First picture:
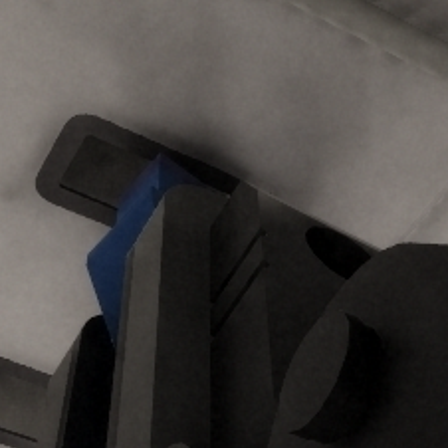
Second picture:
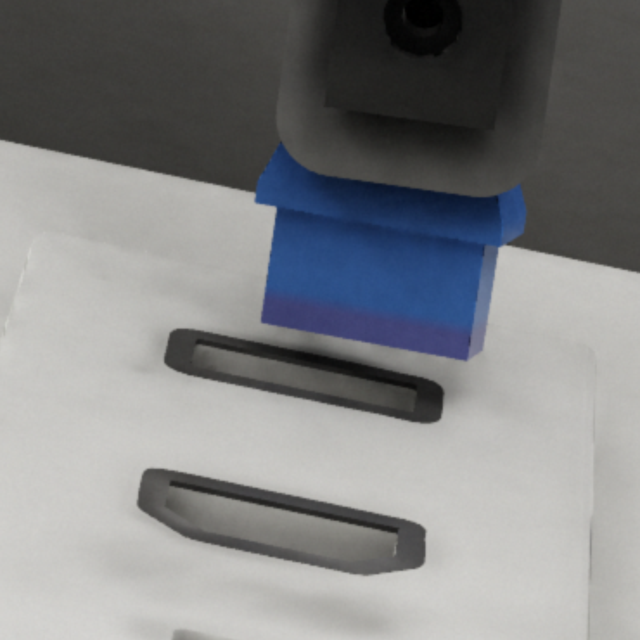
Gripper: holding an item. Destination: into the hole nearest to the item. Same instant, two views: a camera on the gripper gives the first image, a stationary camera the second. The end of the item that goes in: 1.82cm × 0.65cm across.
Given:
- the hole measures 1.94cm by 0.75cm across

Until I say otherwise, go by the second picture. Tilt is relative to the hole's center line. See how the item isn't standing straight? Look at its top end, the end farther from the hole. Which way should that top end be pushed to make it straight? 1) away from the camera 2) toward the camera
2
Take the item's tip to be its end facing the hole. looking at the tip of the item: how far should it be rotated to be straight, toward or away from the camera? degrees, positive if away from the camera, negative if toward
+8°
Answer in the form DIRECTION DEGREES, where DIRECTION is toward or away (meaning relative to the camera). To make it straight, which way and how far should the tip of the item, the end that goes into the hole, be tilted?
away 8
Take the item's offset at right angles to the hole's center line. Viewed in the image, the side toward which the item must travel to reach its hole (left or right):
Left
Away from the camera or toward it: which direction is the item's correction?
Toward the camera.
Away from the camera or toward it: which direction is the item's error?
Away from the camera.
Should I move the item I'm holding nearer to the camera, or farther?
I should move it nearer.
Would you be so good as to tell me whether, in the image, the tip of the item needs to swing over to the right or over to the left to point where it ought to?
It needs to swing 4° over to the left.
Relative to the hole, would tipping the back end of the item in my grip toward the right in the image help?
Yes
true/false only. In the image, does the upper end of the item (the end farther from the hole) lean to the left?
true
